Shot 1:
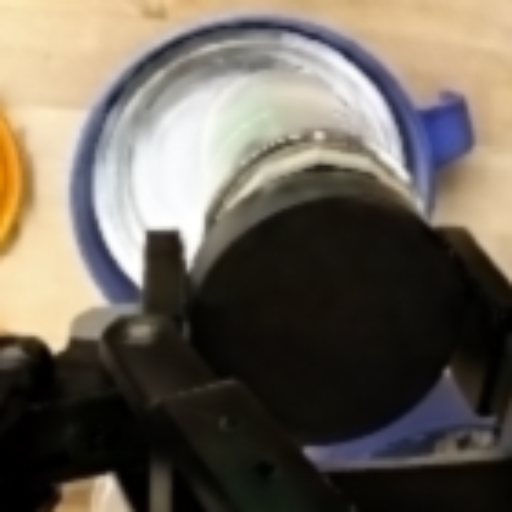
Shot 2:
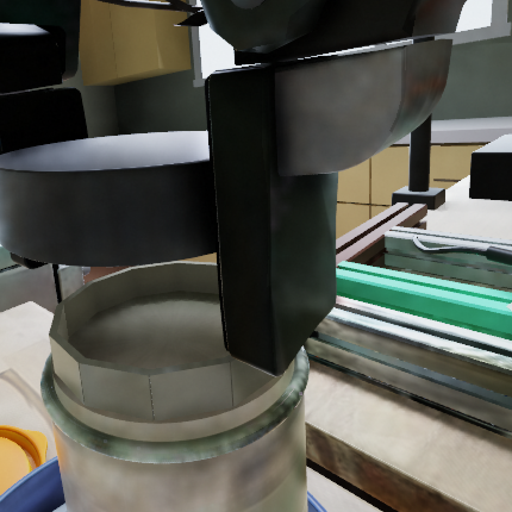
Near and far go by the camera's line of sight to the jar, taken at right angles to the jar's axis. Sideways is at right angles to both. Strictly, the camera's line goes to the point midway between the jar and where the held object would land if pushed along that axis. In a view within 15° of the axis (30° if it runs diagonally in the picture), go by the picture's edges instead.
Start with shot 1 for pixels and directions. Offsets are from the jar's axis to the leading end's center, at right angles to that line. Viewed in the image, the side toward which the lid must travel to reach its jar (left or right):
Right
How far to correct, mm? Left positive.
-3.7 mm
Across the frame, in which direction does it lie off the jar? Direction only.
left
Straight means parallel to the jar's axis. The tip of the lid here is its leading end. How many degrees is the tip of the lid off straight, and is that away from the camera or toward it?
2.0°, toward the camera
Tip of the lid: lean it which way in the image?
Right
